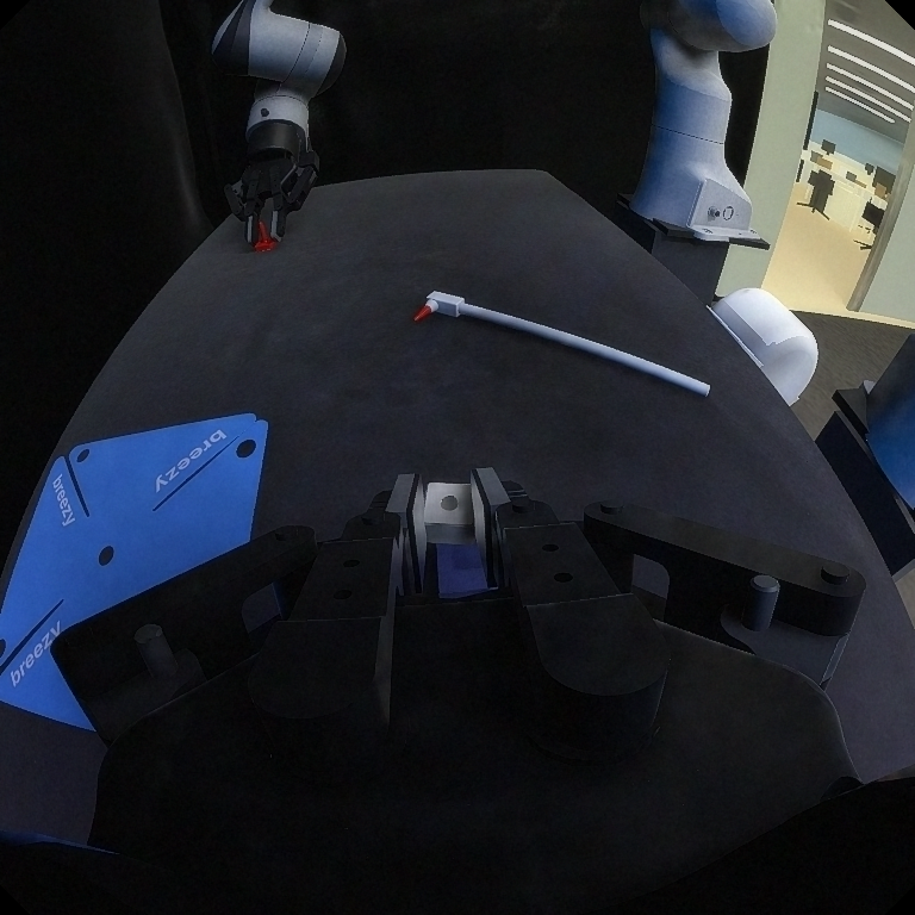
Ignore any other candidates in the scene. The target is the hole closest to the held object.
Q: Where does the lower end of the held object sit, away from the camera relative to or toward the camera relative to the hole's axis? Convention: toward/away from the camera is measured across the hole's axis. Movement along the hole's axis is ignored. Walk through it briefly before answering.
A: Lower end at [451, 523], hole at [473, 548]
Gap along the axis ≈ 27.4 mm
Pushed straight in, it lands at [454, 559]
Its miss has a component of 10.3 px toward the camera
Scale that way ≈ 2.24 px/mm
Offset = 10.3 / 2.24 = 4.6 mm
So: Toward
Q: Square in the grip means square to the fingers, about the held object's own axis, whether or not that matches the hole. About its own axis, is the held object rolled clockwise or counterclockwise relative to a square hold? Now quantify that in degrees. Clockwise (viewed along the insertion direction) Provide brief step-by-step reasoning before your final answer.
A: Across its lower end, its midline runs from [427, 522] to [476, 524]
Square in the fingers, that would run from [427, 525] to [476, 521]
So it's rolled about 9° clockwise
So: Clockwise, 9 degrees
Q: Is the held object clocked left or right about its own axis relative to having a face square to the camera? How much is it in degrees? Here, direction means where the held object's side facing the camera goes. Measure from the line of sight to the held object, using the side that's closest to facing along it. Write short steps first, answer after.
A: Across its lower end, its midline runs from [427, 522] to [476, 524]
Square to the camera, that would run from [427, 525] to [476, 520]
So it's rolled about 10° left
So: Left, 10 degrees
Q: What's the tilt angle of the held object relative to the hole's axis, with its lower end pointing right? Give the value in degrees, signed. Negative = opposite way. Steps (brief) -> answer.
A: Lower end at [451, 523]
10 mm back along its center line: [450, 506]
If it were straight, that would be at [450, 507]
The difference has a component of 0.5 px left
At about 3.13 px/mm, that's 0.5 / 3.13 = 0.2 mm
Its tail end leans asin(0.2 / 10) = 1° that way, so its lower end points right
So: 1
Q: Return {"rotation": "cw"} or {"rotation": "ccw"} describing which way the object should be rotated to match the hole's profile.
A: {"rotation": "ccw"}
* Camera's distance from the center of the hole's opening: 17.2 cm
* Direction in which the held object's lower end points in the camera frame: [0.04, 0.66, 0.75]
